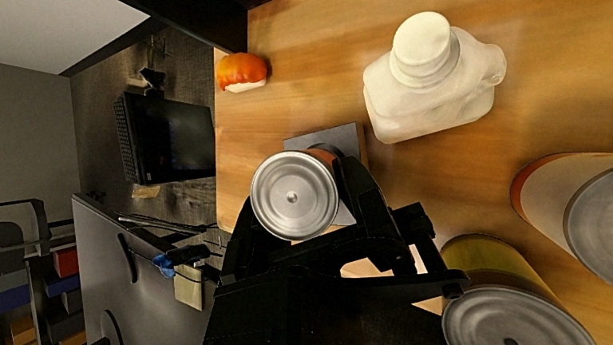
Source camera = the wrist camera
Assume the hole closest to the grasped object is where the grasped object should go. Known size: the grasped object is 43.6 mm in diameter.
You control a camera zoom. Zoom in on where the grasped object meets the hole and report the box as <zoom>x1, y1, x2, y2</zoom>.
<zoom>200, 80, 380, 260</zoom>
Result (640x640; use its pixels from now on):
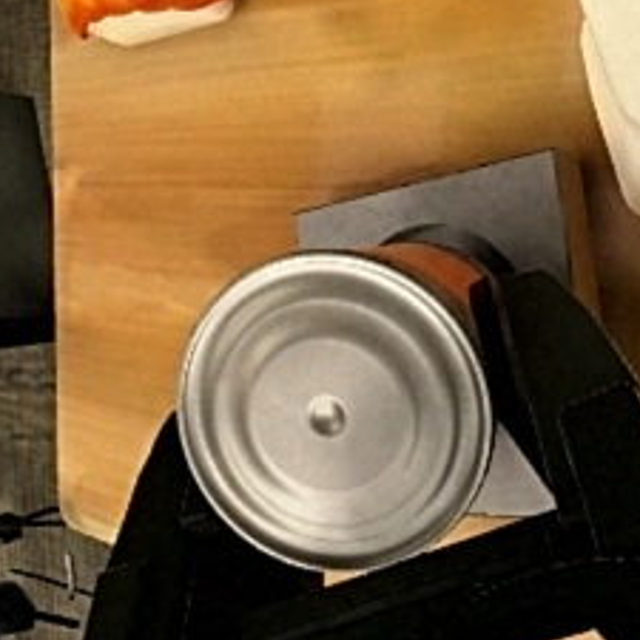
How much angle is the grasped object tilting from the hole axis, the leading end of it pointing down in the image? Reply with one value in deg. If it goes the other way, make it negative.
-6
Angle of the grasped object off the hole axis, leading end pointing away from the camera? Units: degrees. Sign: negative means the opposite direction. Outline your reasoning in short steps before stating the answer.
Leading end at [416, 344]
50 mm back along its center line: [348, 398]
If it were straight, that would be at [258, 379]
The difference has a component of 74.6 px towards the camera
At about 5.3 px/mm, that's 74.6 / 5.3 = 14.1 mm
Its tail end leans asin(14.1 / 50) = 16° that way, so its leading end points away from the camera
Final answer: 16
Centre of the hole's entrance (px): [431, 330]
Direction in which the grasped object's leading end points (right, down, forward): [0.25, -0.13, 0.96]
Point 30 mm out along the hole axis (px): [357, 345]
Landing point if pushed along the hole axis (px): [437, 340]
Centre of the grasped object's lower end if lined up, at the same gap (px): [410, 334]
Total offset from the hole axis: 2.4 mm
